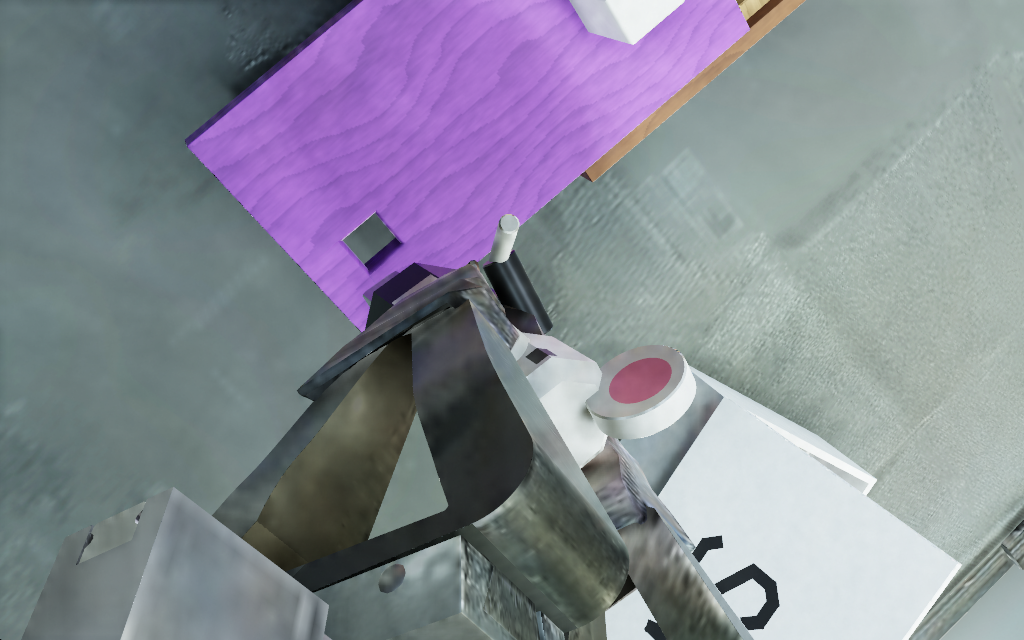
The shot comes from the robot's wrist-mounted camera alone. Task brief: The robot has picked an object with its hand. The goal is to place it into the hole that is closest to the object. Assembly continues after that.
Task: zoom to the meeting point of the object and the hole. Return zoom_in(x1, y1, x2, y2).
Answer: zoom_in(280, 180, 430, 330)
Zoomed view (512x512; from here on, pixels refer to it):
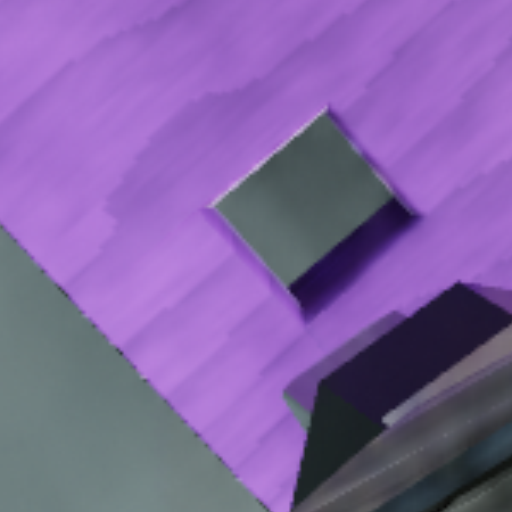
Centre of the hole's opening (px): (316,214)
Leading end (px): (353,391)
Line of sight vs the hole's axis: 23.5°
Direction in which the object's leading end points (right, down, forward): [-0.46, -0.28, 0.84]
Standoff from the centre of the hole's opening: 24 mm
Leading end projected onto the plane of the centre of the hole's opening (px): (269,280)
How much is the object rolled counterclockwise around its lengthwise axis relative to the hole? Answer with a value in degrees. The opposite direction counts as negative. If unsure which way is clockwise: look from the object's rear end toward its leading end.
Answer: -8.1
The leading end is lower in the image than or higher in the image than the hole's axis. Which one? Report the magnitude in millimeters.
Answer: 5 mm lower
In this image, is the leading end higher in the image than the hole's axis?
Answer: No
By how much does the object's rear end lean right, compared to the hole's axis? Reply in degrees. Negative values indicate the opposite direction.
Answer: 5.5
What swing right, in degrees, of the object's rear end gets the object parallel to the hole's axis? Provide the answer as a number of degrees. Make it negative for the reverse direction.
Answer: -5.5
